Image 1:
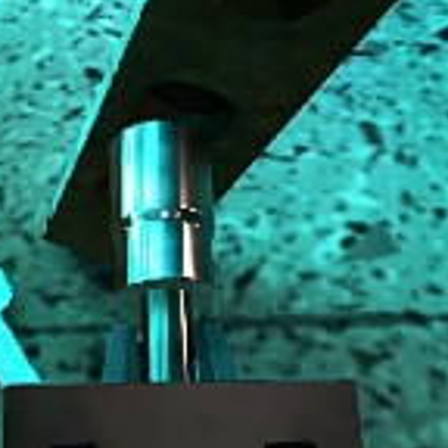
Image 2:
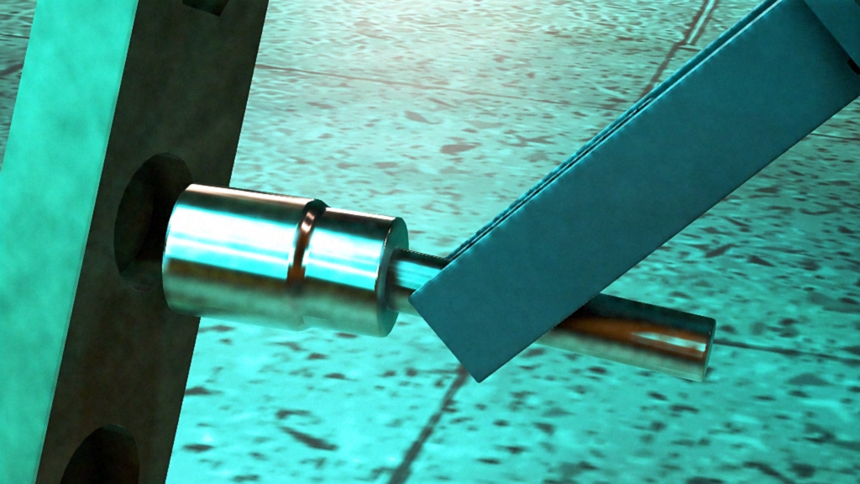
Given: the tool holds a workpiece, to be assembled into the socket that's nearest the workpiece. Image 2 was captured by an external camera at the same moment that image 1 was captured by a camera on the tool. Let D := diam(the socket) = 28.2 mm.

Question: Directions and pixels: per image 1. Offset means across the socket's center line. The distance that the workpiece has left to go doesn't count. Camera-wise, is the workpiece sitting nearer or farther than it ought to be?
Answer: farther
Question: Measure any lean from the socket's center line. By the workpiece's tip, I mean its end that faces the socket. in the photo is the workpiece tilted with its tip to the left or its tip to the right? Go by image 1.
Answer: left
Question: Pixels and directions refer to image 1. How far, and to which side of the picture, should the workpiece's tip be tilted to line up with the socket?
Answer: 14° to the right
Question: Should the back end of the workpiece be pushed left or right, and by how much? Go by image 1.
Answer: Left, 14°
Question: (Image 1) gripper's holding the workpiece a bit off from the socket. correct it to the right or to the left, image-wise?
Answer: to the right
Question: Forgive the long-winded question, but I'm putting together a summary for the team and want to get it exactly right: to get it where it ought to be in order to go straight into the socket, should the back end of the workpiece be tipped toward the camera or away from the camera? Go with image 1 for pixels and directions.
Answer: Away
